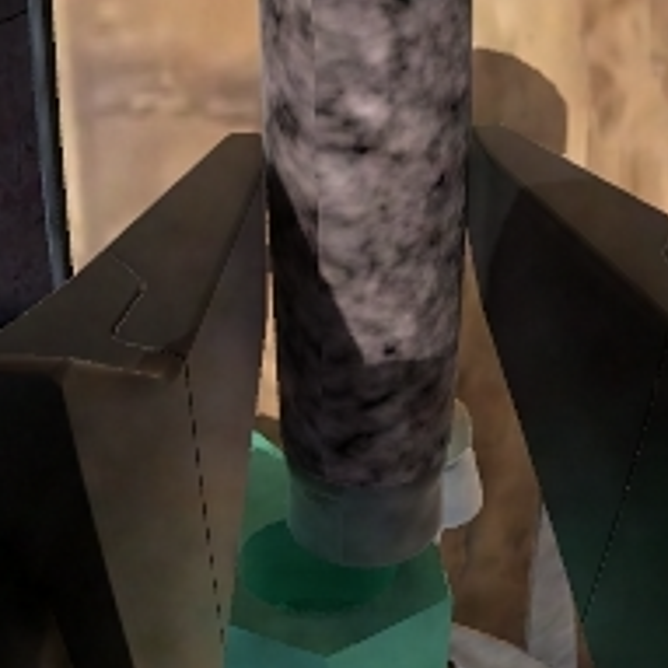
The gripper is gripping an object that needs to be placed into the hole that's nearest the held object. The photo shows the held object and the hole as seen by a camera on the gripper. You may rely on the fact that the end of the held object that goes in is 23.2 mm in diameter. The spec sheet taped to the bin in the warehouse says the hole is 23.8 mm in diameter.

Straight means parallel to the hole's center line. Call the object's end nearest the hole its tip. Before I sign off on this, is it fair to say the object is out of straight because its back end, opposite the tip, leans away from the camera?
No
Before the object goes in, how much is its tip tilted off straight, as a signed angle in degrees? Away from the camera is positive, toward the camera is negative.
+6°
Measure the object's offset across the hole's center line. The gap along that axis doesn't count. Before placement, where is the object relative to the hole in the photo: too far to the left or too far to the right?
It's too far to the right.
